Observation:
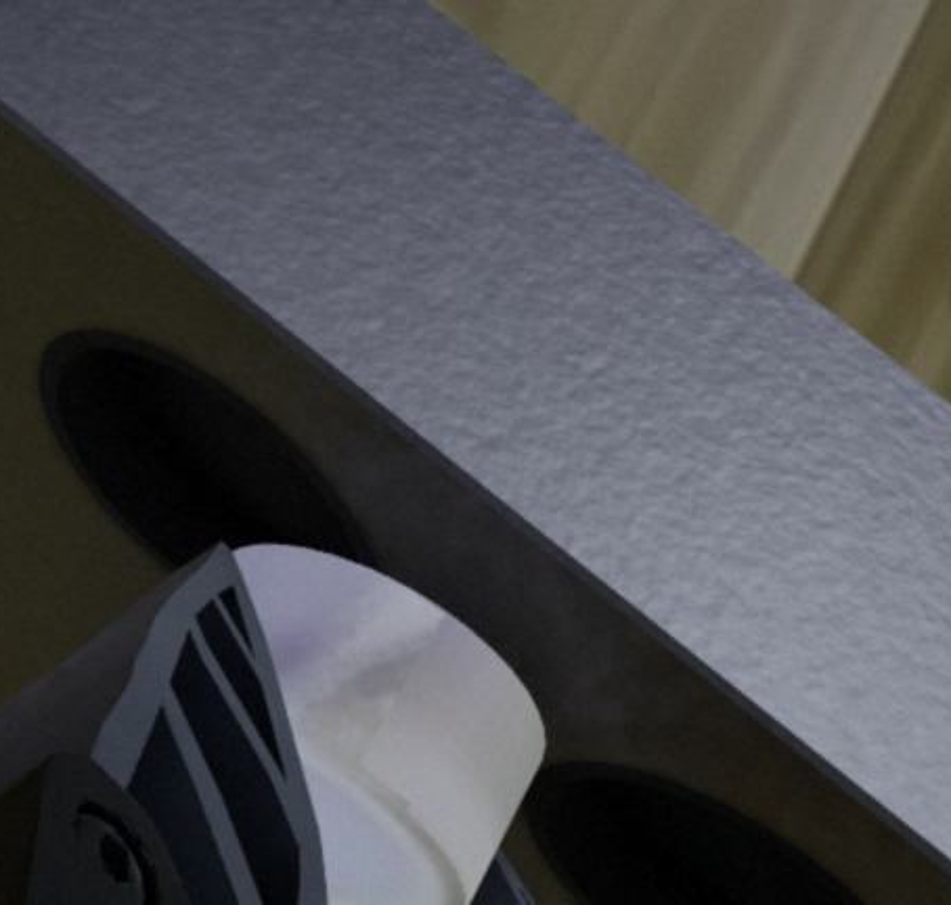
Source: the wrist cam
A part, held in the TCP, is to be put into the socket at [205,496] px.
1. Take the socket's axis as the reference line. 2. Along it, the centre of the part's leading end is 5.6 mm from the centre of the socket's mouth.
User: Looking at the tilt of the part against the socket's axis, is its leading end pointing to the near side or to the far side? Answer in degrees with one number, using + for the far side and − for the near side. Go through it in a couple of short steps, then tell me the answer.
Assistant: Leading end at (374, 662)
10 mm back along its center line: (310, 774)
If it were straight, that would be at (294, 765)
The difference has a component of 2.2 px to the near side
At about 4.9 px/mm, that's 2.2 / 4.9 = 0.4 mm
Its back end leans asin(0.4 / 10) = 2° that way, so its leading end points to the far side
Final answer: 2
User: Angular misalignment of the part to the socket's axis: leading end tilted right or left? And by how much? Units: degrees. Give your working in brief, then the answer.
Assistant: Leading end at (374, 662)
10 mm back along its center line: (310, 774)
If it were straight, that would be at (294, 765)
The difference has a component of 17.3 px right
At about 14.29 px/mm, that's 17.3 / 14.29 = 1.2 mm
Its back end leans asin(1.2 / 10) = 7° that way, so its leading end points left
Final answer: left, 7 degrees
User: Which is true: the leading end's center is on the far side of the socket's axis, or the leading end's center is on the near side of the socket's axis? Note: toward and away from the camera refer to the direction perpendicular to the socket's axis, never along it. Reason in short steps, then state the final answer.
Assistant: Leading end at (374, 662), socket at (205, 496)
Gap along the axis ≈ 5.6 mm
Pushed straight in, it lands at (417, 608)
Its miss has a component of 52.0 px to the near side
Scale that way ≈ 5.5 px/mm
Offset = 52.0 / 5.5 = 9.5 mm
Final answer: near side
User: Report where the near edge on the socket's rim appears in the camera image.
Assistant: (252, 421)
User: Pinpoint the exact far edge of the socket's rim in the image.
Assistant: (165, 558)
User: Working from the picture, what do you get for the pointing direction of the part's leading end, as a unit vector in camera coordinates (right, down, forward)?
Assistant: [0.49, -0.72, 0.49]
